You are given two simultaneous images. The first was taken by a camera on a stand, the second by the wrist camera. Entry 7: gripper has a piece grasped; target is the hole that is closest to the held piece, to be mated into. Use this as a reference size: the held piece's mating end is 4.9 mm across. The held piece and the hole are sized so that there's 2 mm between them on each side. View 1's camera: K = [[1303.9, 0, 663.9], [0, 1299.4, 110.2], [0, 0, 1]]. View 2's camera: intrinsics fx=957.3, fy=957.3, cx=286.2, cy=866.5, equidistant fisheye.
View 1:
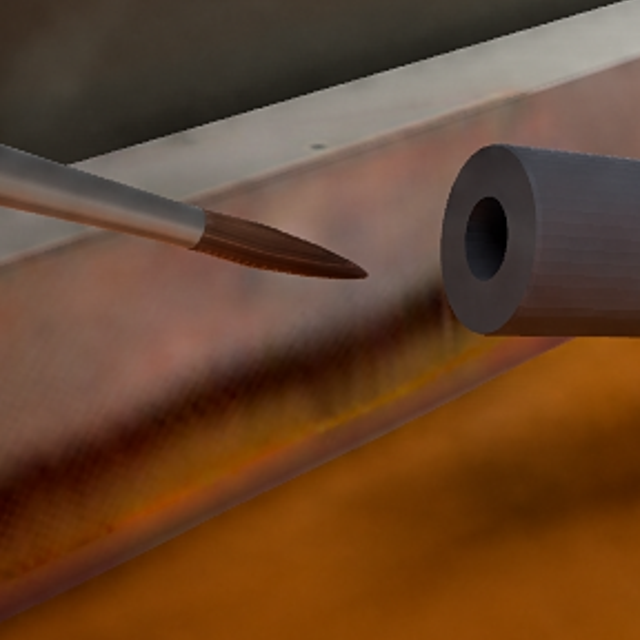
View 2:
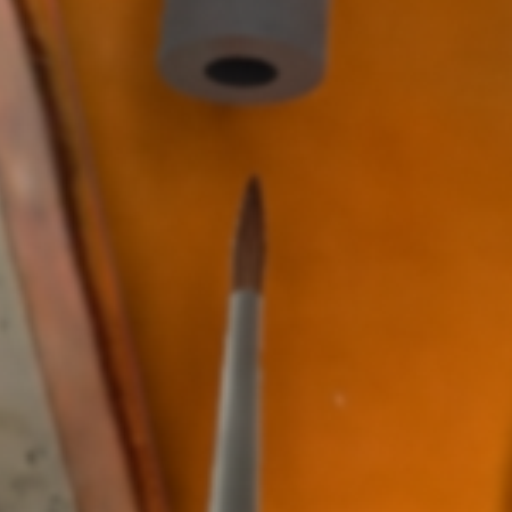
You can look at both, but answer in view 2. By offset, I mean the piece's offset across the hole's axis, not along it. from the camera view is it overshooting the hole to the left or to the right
to the right

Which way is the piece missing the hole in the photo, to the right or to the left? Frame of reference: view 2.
It's missing it to the right.

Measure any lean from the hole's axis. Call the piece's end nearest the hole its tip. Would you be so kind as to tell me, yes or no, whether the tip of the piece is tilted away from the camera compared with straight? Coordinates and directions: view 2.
Yes

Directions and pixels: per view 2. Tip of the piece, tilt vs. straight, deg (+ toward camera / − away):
-13.2°

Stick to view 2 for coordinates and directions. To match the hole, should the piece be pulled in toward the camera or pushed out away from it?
Pulled in

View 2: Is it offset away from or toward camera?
Away

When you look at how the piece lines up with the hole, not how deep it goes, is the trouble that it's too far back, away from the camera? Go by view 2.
Yes
